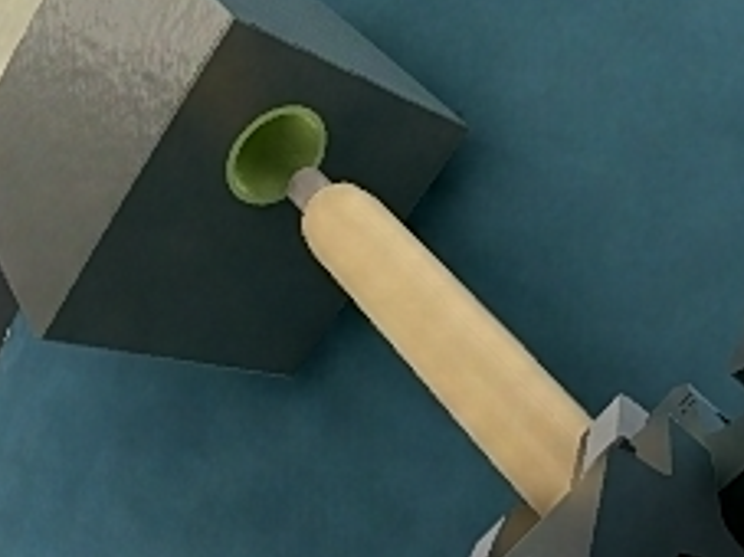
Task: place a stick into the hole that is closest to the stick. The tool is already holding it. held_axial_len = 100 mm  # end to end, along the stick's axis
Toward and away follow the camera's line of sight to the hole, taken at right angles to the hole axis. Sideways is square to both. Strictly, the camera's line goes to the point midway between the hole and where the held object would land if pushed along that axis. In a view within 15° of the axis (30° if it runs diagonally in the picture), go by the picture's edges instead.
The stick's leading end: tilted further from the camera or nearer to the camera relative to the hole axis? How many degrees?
nearer, 3.8°

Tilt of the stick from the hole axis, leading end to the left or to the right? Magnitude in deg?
left, 0.7°

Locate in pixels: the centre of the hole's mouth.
[277, 156]

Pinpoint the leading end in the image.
[300, 179]

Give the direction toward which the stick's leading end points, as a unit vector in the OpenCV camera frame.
[-0.53, -0.61, 0.59]

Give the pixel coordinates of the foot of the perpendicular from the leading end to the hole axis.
[292, 172]

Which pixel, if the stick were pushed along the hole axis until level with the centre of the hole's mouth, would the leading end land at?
[286, 163]
